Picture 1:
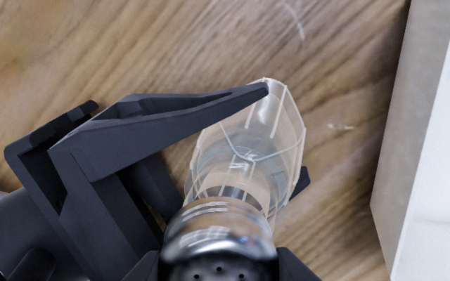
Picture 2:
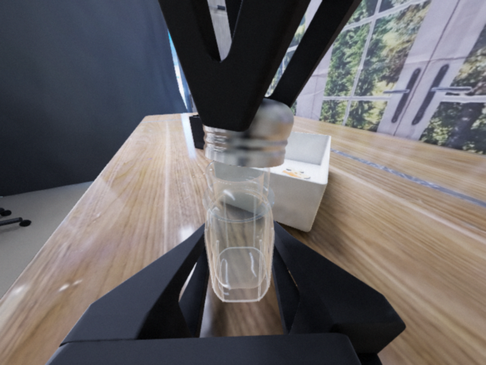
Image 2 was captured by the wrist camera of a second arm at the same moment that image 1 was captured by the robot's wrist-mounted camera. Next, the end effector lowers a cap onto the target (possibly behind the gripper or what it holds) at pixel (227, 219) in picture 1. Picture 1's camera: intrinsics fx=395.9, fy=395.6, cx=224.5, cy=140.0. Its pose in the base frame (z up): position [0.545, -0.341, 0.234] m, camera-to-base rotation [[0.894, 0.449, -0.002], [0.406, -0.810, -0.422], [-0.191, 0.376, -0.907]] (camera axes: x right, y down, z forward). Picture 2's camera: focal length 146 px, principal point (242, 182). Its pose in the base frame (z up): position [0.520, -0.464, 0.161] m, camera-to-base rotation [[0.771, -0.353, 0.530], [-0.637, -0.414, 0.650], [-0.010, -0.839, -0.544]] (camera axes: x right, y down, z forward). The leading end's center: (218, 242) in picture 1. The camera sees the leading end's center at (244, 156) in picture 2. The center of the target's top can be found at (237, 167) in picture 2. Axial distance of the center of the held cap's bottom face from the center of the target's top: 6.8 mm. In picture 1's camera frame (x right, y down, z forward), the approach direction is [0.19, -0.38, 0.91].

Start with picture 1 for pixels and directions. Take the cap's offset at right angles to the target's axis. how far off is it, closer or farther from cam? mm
farther, 4.2 mm

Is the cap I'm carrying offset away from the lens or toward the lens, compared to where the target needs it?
It's offset away from the lens.

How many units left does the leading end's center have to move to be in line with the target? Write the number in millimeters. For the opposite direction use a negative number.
-0.4

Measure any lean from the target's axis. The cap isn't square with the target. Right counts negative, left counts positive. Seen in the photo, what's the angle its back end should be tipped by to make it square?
12°

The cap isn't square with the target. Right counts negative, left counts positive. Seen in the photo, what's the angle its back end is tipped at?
-12°

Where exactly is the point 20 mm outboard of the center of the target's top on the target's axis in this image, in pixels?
(213, 260)

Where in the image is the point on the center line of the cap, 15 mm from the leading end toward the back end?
(218, 277)

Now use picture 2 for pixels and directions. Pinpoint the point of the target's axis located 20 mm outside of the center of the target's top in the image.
(236, 121)

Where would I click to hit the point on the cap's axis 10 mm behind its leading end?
(246, 131)

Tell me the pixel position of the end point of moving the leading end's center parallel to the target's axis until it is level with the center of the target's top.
(244, 170)

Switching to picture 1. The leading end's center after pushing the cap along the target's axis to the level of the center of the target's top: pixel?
(222, 229)
